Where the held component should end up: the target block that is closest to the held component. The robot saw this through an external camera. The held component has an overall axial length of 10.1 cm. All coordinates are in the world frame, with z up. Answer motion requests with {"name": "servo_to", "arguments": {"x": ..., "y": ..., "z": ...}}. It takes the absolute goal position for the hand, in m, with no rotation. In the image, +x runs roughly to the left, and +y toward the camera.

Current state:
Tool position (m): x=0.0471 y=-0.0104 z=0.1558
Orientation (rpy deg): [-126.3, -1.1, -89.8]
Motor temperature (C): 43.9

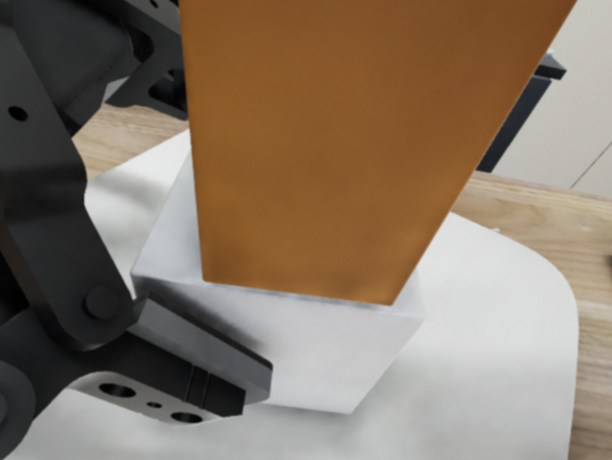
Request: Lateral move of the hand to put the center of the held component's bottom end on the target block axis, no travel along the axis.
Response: {"name": "servo_to", "arguments": {"x": 0.0494, "y": -0.0197, "z": 0.1558}}
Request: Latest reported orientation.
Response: [-126.3, -1.1, -89.8]
